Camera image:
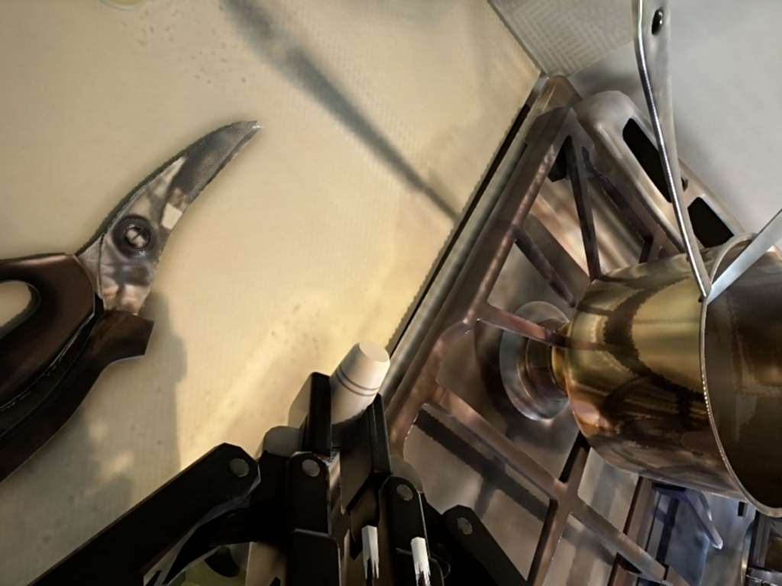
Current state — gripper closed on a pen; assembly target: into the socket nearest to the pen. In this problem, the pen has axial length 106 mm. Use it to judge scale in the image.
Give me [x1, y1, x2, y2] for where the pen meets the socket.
[160, 446, 300, 586]
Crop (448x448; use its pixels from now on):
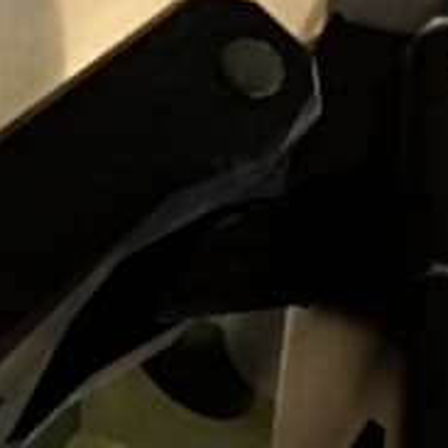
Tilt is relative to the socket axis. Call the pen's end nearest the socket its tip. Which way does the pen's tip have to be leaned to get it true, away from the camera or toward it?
Toward
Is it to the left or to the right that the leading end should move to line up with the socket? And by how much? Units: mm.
Left, 8.1 mm
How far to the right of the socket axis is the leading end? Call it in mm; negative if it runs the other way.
8.1
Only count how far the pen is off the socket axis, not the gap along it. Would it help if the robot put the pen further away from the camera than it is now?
No
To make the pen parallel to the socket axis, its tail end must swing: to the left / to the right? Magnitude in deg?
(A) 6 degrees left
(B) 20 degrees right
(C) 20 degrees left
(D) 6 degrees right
D
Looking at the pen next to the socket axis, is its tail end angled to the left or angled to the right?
Left
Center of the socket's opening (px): (192, 356)
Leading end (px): (294, 334)
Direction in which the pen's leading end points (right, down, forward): [-0.47, 0.80, 0.37]
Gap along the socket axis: 7.0 mm
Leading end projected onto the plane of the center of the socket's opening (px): (258, 380)
